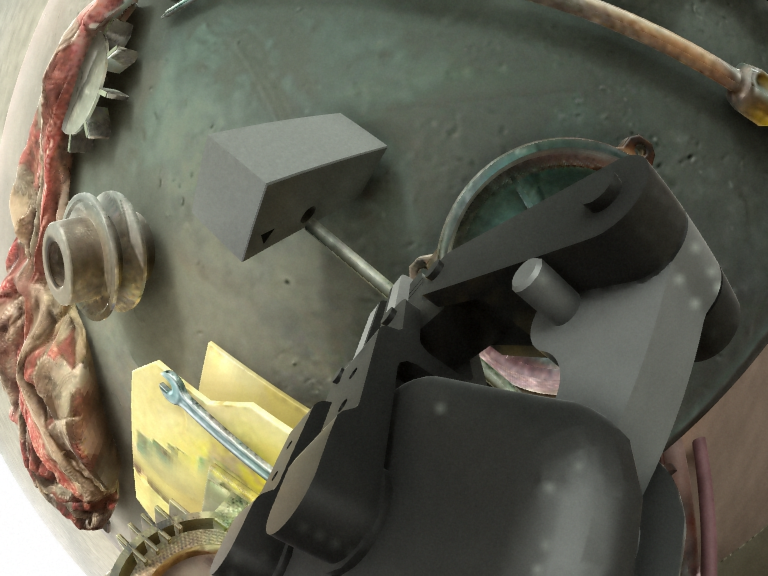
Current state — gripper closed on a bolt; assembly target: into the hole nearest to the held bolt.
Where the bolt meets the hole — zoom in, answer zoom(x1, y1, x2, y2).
zoom(270, 190, 370, 290)
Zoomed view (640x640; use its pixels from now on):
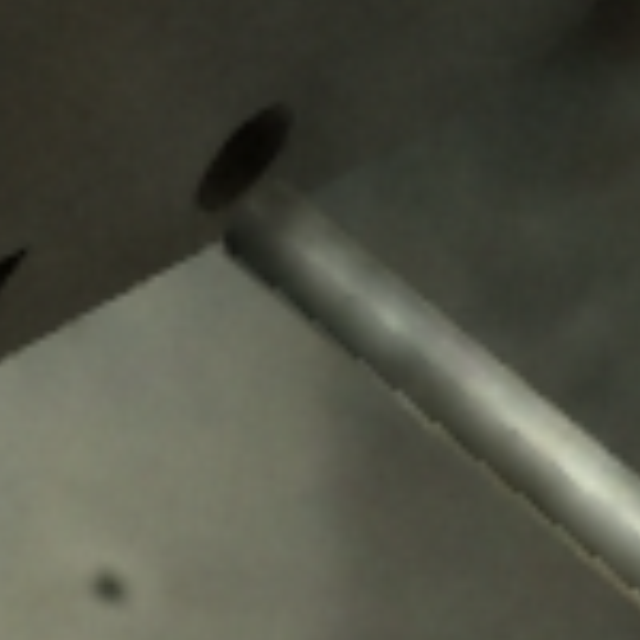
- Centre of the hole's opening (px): [244, 158]
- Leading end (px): [252, 217]
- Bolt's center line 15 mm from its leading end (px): [433, 368]
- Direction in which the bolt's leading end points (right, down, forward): [-0.77, -0.64, 0.04]
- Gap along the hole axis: 1.3 mm
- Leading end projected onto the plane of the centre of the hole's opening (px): [236, 204]
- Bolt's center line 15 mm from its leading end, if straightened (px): [431, 368]
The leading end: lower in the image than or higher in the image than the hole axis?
Lower
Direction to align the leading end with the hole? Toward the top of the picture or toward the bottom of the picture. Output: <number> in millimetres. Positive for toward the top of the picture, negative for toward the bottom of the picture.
+2.4
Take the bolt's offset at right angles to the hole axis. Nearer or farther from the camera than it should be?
farther
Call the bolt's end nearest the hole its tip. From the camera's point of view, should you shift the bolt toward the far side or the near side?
The near side
